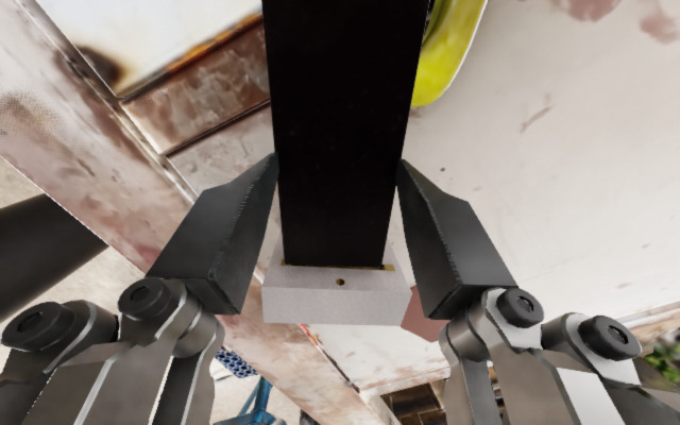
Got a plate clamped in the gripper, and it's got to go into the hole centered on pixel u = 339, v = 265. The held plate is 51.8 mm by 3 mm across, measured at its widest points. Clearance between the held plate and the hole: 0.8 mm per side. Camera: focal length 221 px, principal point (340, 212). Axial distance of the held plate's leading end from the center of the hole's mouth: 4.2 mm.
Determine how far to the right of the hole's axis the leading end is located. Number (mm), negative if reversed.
-3.3
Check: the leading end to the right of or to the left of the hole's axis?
left
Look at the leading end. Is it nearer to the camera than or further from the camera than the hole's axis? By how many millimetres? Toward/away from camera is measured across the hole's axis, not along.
nearer, 5.2 mm
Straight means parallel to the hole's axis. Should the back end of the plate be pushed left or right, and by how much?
Right, 3°
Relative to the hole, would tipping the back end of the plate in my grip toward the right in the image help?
Yes
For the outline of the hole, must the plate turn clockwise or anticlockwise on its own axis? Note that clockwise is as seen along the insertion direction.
anticlockwise
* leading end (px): (333, 264)
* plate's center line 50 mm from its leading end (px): (337, 175)
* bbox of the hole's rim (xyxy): [291, 259, 385, 270]
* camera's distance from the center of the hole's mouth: 12.9 cm
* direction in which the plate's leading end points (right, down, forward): [-0.05, 0.88, 0.47]
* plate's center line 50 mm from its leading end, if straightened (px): (344, 175)
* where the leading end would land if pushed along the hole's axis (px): (332, 270)
